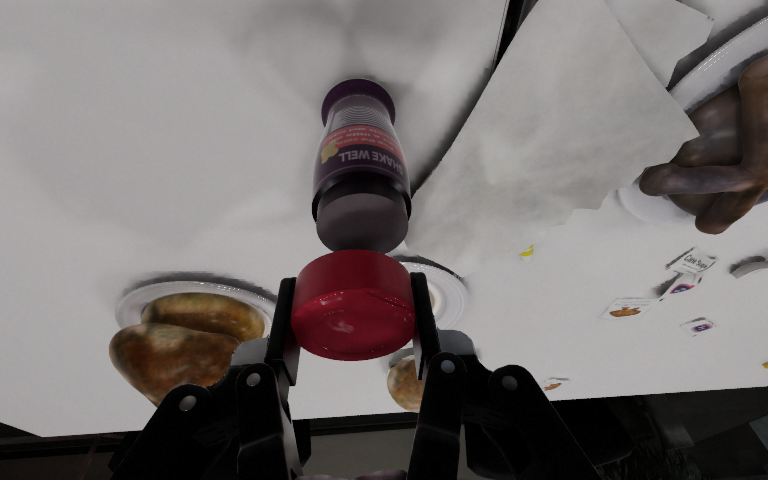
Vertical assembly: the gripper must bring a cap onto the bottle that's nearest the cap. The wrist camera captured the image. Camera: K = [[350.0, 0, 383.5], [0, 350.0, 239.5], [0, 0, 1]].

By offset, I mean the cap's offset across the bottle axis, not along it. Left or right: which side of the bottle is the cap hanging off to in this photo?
left

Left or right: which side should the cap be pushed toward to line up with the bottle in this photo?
right

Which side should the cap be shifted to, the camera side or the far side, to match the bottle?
The camera side, 10.3 mm.

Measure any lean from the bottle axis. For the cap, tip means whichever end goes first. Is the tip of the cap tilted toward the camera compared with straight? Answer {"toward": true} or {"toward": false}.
{"toward": false}
